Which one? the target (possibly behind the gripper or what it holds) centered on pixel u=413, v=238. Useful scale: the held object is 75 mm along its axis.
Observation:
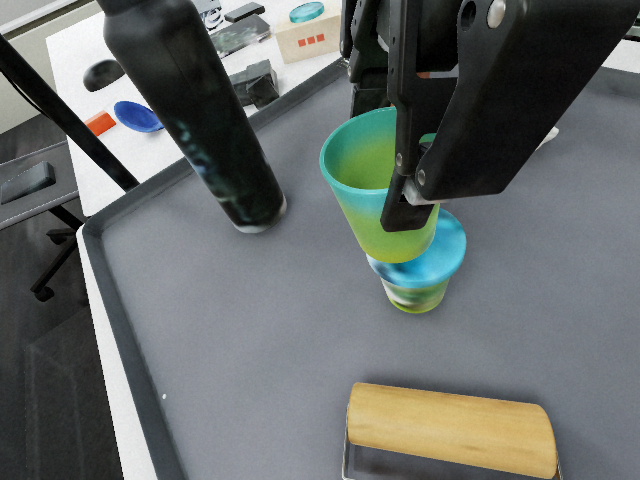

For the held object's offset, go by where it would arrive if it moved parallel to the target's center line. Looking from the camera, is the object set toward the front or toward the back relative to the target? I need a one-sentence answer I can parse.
It is set toward the front.
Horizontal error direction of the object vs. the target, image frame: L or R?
L
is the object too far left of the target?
yes
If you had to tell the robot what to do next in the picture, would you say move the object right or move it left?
I'd say move it right.
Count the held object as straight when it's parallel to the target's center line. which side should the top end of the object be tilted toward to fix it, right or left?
right
